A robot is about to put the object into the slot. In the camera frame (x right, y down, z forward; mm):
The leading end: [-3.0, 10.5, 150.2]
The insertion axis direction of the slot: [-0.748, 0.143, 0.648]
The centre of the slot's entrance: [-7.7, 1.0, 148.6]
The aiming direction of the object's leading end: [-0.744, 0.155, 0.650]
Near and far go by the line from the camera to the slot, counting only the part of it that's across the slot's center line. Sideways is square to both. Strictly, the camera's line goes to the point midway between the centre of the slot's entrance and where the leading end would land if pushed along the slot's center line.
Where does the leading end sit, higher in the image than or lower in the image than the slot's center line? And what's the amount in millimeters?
lower, 10.0 mm
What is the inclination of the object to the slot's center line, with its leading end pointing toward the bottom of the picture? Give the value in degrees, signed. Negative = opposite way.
+1
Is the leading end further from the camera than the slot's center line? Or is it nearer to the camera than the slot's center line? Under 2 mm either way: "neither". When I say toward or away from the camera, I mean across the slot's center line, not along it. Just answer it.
further
